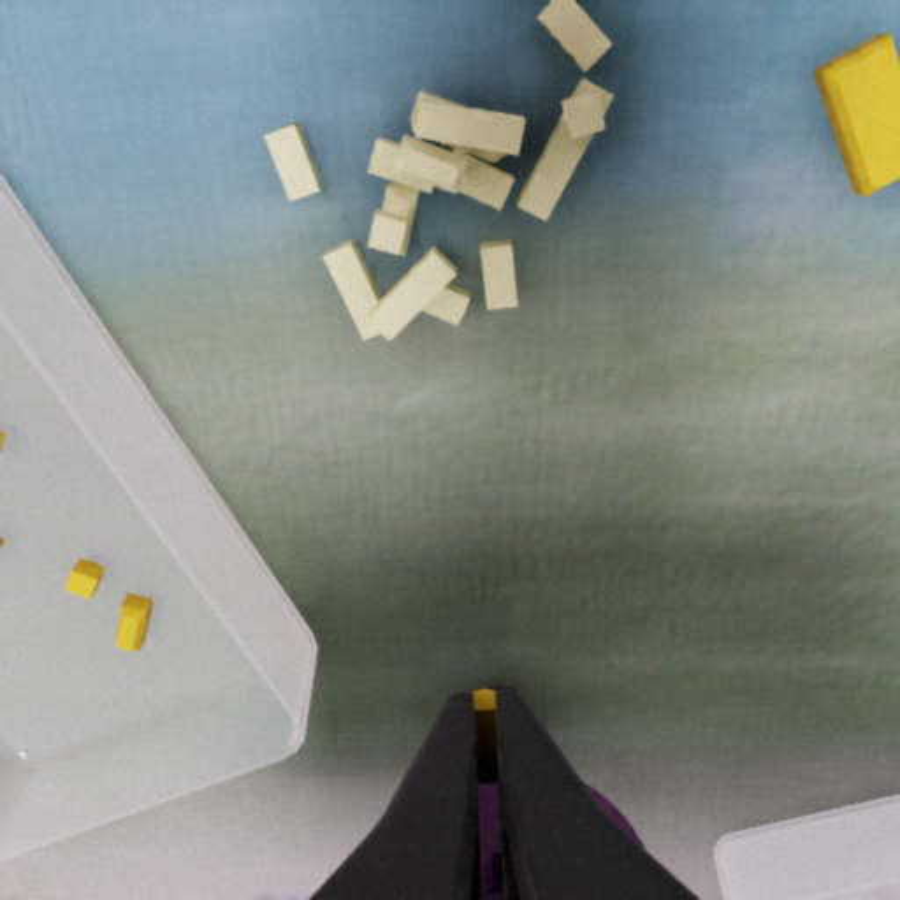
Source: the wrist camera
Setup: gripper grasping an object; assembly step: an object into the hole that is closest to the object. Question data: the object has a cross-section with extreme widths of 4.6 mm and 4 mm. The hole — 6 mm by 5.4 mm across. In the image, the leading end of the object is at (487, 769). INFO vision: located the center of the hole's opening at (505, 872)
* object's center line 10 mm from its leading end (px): (484, 710)
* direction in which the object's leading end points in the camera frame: [0.05, 0.90, 0.42]
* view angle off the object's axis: 44°
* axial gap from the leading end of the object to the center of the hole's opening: 13.1 mm
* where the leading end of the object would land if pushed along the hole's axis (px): (490, 839)
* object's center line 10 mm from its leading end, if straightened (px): (484, 711)
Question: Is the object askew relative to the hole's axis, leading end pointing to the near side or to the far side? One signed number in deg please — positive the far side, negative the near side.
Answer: -1
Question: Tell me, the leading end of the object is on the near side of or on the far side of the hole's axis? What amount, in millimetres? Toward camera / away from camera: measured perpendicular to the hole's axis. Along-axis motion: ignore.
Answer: far side, 5.1 mm
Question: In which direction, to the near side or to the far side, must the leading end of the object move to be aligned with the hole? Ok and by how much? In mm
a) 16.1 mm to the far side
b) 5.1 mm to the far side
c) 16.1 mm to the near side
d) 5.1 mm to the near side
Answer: d
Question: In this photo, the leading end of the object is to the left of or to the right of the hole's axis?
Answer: left
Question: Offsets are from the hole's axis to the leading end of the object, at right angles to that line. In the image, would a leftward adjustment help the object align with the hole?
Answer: No
